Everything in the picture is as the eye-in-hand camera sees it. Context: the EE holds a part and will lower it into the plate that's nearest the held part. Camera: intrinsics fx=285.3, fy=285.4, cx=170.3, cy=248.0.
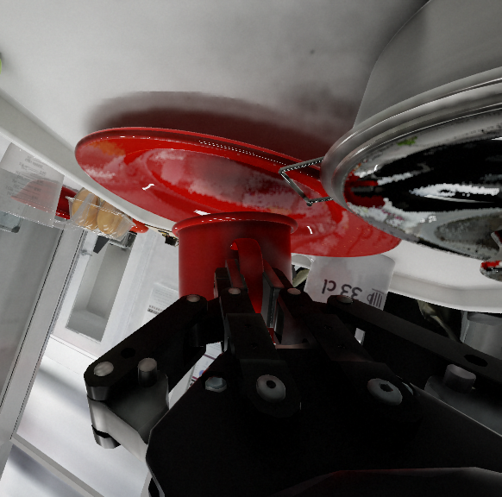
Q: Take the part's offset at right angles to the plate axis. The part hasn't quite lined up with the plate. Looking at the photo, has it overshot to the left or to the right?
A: It has overshot to the right.
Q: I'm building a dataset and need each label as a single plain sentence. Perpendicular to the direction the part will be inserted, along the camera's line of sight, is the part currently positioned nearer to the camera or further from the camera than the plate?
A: It is positioned nearer to the camera.
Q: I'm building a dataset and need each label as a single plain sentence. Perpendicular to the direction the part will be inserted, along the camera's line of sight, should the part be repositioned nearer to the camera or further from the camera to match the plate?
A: It should be repositioned further from the camera.
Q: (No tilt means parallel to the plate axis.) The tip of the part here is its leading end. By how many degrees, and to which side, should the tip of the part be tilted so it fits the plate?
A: 18° to the right
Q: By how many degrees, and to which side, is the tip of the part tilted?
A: 18° to the left
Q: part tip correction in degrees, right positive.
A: 18
